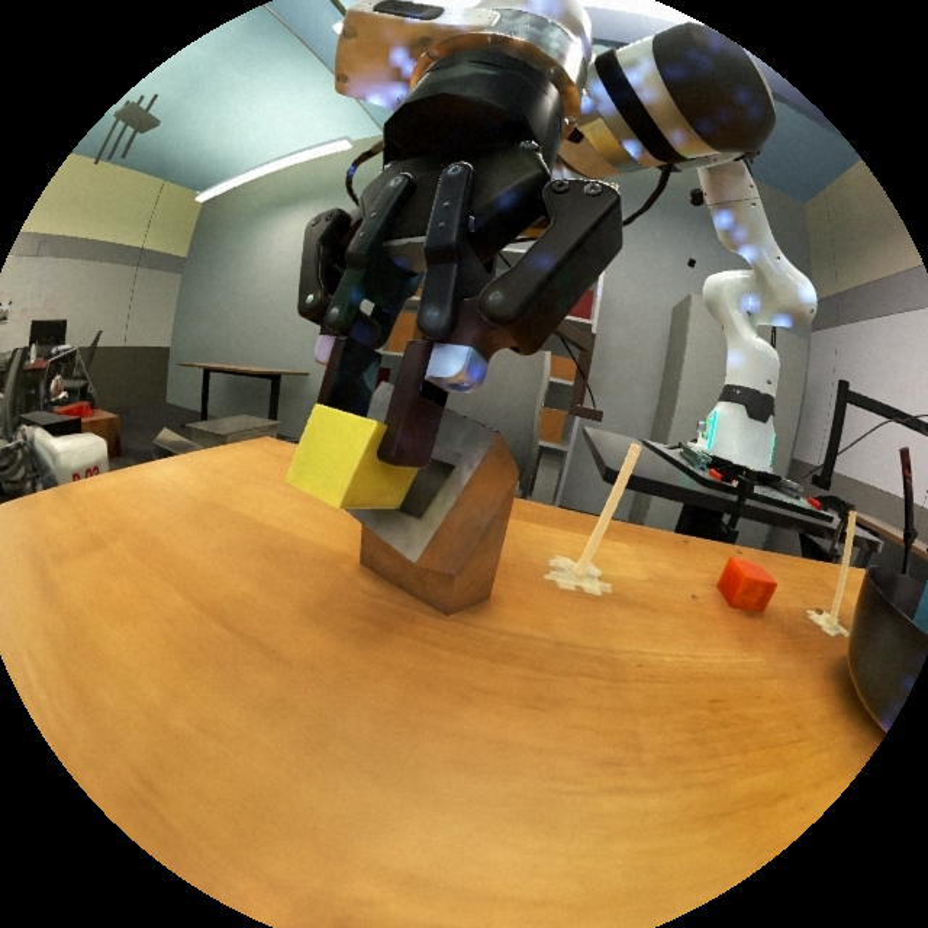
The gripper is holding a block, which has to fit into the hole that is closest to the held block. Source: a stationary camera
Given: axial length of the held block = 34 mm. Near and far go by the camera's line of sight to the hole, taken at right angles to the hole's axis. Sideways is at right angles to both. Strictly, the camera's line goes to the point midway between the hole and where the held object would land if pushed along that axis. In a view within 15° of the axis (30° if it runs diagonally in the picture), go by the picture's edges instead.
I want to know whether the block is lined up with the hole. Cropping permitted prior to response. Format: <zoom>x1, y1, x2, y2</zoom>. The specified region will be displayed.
<zoom>300, 370, 500, 570</zoom>
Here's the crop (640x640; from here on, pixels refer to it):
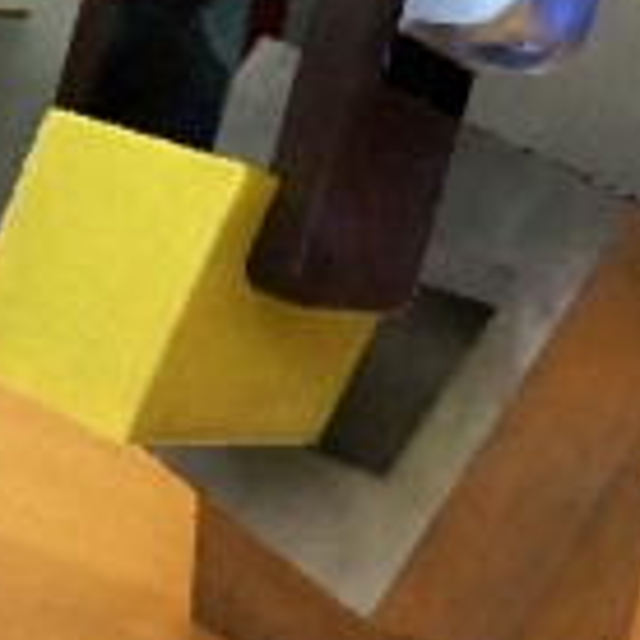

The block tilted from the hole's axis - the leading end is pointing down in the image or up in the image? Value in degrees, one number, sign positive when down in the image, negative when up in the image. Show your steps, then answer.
Leading end at [276, 308]
30 mm back along its center line: [105, 276]
If it were straight, that would be at [130, 197]
The difference has a component of 76.4 px down in the image
At about 10.17 px/mm, that's 76.4 / 10.17 = 7.5 mm
Its rear end leans asin(7.5 / 30) = 14° that way, so its leading end points up in the image
Final answer: -14

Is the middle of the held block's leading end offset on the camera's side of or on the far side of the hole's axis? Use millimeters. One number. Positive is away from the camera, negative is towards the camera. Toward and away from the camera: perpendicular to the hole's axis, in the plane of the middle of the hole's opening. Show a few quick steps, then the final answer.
Leading end at [276, 308], hole at [351, 340]
Gap along the axis ≈ 7.4 mm
Pushed straight in, it lands at [305, 330]
Its miss has a component of 42.4 px away from the camera
Scale that way ≈ 6.63 px/mm
Offset = 42.4 / 6.63 = 6.4 mm
Final answer: 6.4
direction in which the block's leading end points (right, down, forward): [0.37, 0.11, 0.92]
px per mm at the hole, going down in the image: 8.2
